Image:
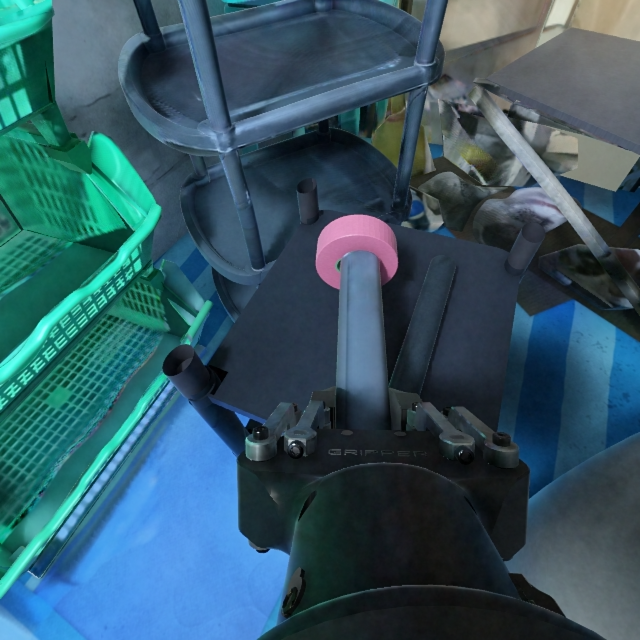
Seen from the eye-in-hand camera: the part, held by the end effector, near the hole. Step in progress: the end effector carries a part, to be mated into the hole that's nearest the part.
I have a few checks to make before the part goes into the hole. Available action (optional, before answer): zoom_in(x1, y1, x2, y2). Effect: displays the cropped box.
zoom_in(270, 170, 490, 390)
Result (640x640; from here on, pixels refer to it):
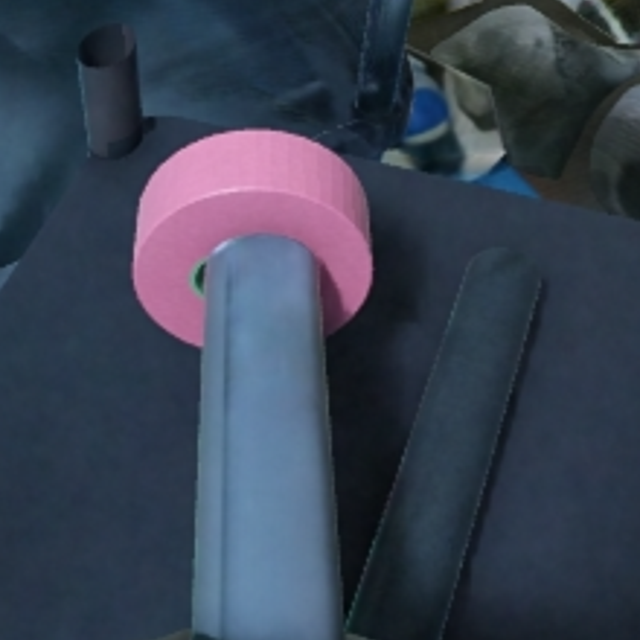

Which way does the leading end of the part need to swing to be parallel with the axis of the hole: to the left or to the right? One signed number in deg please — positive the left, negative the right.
-1

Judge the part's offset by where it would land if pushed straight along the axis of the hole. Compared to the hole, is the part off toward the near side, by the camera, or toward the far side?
Toward the near side, 10 mm.

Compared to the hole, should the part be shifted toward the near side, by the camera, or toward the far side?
Toward the far side, 10 mm.

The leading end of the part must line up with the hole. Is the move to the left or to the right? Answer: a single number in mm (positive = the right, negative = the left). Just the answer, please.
-3

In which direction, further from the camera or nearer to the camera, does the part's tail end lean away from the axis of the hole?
Nearer
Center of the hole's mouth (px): (251, 280)
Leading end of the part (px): (261, 266)
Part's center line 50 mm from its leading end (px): (263, 380)
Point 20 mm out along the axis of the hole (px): (251, 328)
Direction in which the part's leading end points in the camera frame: [0.07, -0.72, 0.69]
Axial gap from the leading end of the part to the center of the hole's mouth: 5 mm
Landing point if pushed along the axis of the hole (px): (261, 255)
